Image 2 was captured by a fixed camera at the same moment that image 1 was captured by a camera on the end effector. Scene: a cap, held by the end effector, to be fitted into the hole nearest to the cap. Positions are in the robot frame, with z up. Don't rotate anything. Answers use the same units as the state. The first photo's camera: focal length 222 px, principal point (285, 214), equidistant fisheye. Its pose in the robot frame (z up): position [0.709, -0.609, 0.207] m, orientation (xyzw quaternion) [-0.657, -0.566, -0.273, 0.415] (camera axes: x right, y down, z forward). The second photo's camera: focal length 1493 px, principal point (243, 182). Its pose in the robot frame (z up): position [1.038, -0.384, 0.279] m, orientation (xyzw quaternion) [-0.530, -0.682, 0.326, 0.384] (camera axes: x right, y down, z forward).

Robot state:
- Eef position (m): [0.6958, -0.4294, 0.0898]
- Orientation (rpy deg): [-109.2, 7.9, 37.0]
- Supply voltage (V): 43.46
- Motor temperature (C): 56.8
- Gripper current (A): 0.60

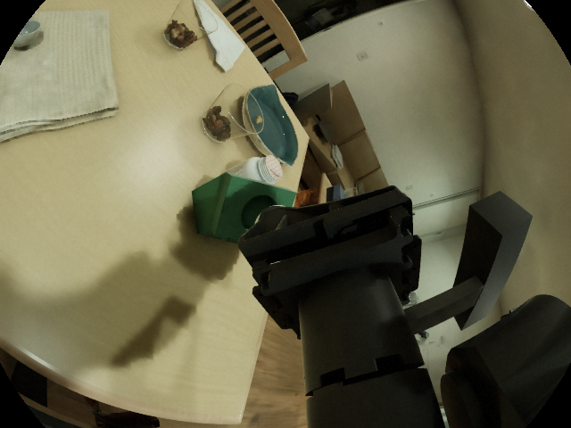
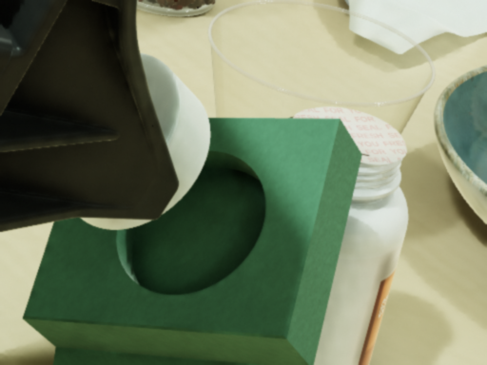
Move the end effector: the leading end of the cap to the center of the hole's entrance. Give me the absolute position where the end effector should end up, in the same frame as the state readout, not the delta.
[0.6781, -0.4136, 0.0629]
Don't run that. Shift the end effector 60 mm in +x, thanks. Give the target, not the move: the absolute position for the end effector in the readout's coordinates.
[0.7558, -0.4294, 0.0898]
